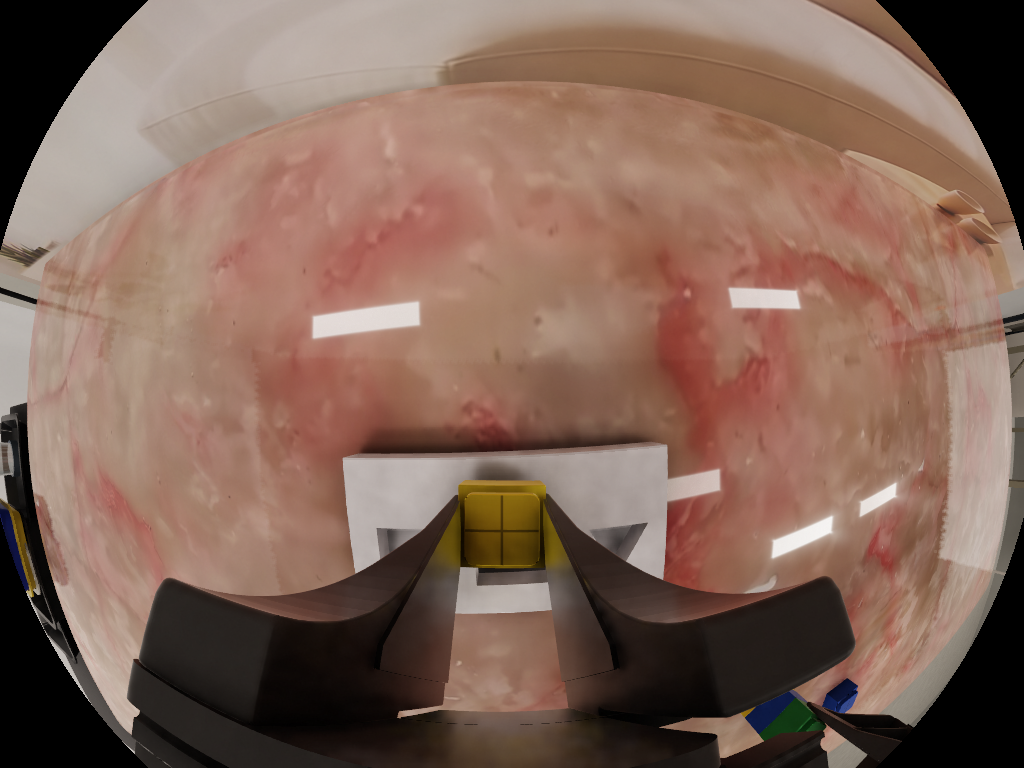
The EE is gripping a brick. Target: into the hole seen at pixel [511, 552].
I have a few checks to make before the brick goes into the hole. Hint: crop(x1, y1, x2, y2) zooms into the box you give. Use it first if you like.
crop(420, 330, 670, 580)
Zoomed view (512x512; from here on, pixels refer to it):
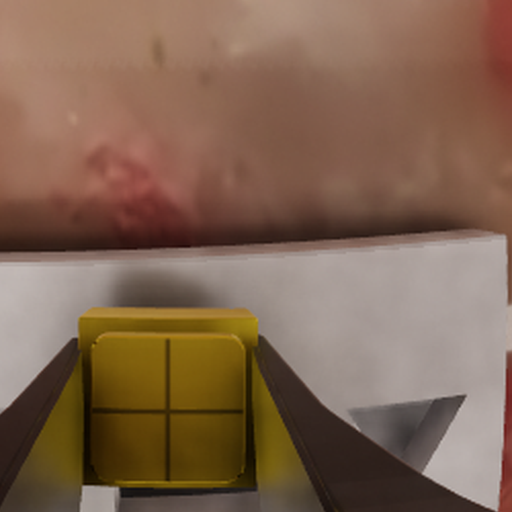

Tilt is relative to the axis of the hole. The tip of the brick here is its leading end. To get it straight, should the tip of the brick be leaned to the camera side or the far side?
Lean it 5° to the camera side.
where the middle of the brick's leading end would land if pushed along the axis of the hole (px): (168, 373)
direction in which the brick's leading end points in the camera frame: [-0.02, 0.17, 0.99]

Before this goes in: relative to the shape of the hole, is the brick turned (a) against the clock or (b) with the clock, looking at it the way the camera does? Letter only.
b

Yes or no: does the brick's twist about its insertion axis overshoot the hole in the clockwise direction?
Yes
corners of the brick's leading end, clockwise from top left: (90, 307), (248, 307), (246, 458), (91, 457)
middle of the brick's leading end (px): (168, 385)
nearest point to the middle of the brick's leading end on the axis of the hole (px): (188, 470)

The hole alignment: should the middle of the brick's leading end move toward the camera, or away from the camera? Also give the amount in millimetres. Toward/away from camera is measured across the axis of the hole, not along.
away, 19.4 mm

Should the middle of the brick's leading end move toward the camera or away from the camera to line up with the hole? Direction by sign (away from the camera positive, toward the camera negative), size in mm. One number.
19.4
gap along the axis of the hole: 8.7 mm
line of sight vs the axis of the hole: 22°
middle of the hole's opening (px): (187, 455)
